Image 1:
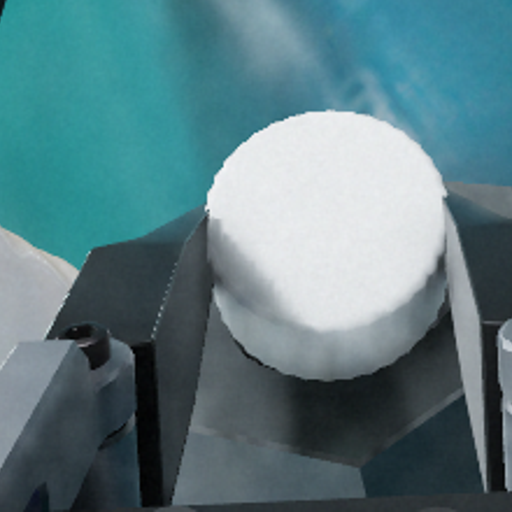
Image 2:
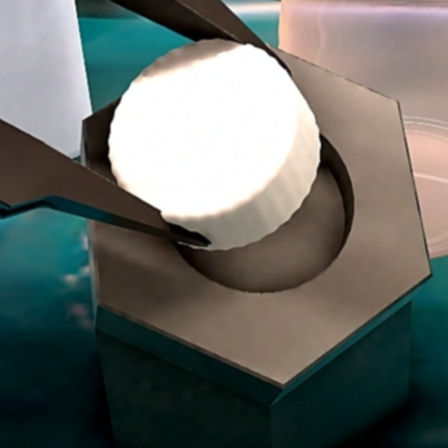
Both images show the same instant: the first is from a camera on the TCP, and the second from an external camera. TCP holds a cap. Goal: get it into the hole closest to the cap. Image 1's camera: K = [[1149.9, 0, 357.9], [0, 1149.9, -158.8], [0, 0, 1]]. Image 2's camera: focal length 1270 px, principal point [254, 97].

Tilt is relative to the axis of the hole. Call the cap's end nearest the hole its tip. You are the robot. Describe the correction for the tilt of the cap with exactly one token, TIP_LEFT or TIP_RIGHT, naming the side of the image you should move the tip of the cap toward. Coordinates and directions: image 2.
TIP_LEFT
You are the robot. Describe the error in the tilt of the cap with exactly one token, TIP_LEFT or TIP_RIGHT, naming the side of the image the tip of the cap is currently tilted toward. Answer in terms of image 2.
TIP_RIGHT
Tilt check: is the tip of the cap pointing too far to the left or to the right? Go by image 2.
right
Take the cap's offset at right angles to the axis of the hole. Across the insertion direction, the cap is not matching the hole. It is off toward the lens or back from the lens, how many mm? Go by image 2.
Back from the lens, 1 mm.
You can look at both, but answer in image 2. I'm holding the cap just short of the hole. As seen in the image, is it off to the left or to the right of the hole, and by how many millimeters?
To the left, 8 mm
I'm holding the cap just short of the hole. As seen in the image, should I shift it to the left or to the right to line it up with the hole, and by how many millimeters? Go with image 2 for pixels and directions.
To the right, 8 mm
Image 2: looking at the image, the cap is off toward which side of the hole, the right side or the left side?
the left side
